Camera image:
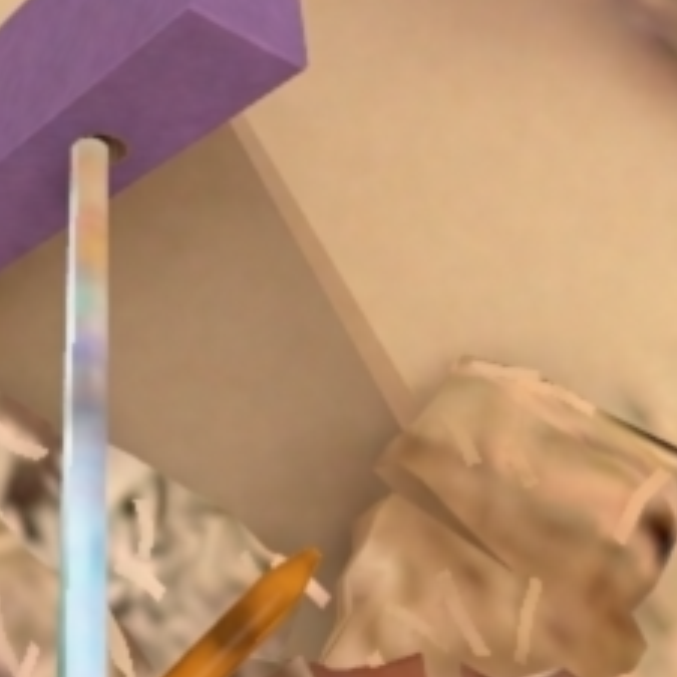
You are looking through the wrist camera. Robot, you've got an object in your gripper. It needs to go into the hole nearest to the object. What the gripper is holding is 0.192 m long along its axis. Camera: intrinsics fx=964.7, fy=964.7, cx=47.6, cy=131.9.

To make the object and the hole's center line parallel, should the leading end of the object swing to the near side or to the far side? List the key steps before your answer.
Leading end at (89, 143)
50 mm back along its center line: (85, 410)
If it were straight, that would be at (80, 428)
The difference has a component of 15.1 px to the near side
At about 2.27 px/mm, that's 15.1 / 2.27 = 6.7 mm
Its back end leans asin(6.7 / 50) = 8° that way, so its leading end points to the far side
Answer: Near side
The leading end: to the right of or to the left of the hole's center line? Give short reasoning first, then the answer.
Leading end at (89, 143), hole at (100, 149)
Gap along the axis ≈ 0.6 mm
Pushed straight in, it lands at (90, 140)
Its miss has a component of 10.6 px left
Scale that way ≈ 5.68 px/mm
Offset = 10.6 / 5.68 = 1.9 mm
Answer: Left
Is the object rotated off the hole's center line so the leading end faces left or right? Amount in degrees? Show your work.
Leading end at (89, 143)
50 mm back along its center line: (85, 410)
If it were straight, that would be at (80, 428)
The difference has a component of 4.6 px right
At about 7.02 px/mm, that's 4.6 / 7.02 = 0.7 mm
Its back end leans asin(0.7 / 50) = 1° that way, so its leading end points left
Answer: 1 deg left
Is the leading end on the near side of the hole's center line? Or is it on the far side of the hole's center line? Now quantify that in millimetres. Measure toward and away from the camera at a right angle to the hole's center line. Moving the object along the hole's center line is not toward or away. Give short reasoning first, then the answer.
Leading end at (89, 143), hole at (100, 149)
Gap along the axis ≈ 0.6 mm
Pushed straight in, it lands at (90, 140)
Its miss has a component of 8.9 px to the near side
Scale that way ≈ 3.17 px/mm
Offset = 8.9 / 3.17 = 2.8 mm
Answer: 2.8 mm to the near side
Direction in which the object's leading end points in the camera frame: [0.04, -0.74, 0.67]
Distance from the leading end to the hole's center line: 3.4 mm
